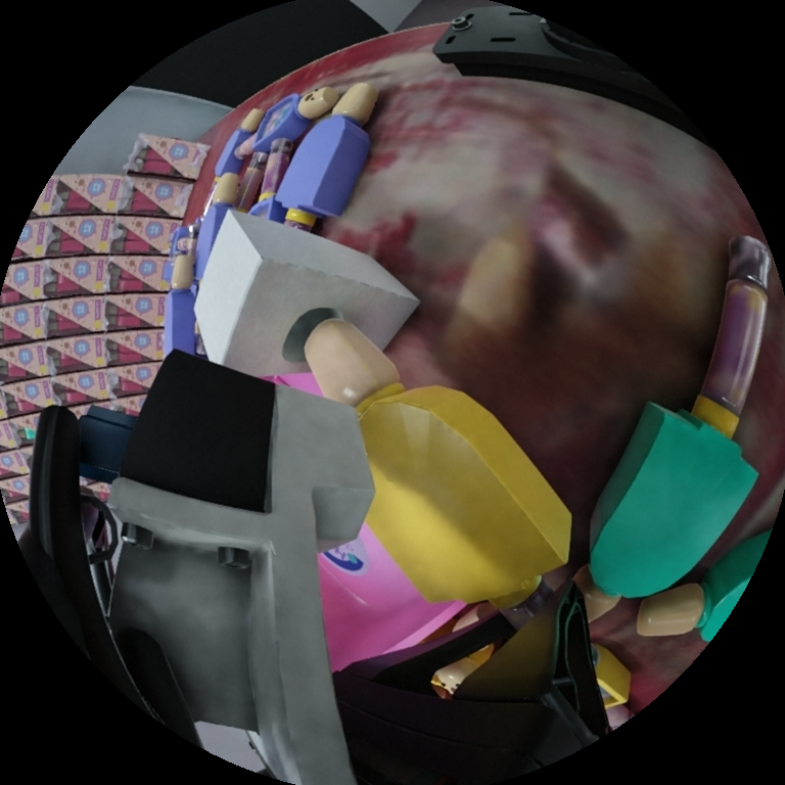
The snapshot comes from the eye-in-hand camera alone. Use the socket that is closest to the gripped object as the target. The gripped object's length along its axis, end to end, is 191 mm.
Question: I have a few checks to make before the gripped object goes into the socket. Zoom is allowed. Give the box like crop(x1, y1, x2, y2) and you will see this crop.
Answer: crop(200, 270, 510, 580)
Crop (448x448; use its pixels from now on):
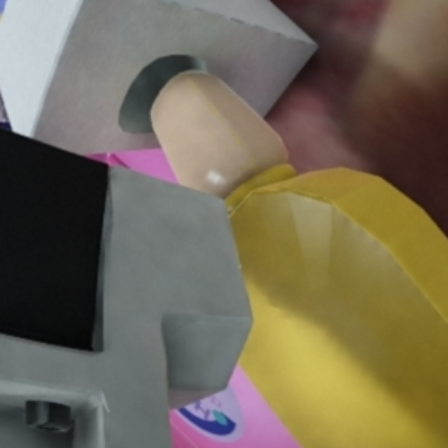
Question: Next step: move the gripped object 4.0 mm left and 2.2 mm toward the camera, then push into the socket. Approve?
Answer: No. Tilt the gripped object's back end 4° toward the camera, pivoting on its leading end. Then make that move, and push it straight in.
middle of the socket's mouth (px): [162, 96]
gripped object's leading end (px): [178, 93]
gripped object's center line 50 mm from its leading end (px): [286, 241]
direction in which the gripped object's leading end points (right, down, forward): [-0.59, -0.77, 0.25]
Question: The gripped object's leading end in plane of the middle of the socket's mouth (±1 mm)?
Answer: yes
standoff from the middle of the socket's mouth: 0.8 mm
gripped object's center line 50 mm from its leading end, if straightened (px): [287, 237]
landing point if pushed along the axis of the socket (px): [177, 91]
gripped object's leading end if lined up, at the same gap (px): [164, 98]
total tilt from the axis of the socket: 4°
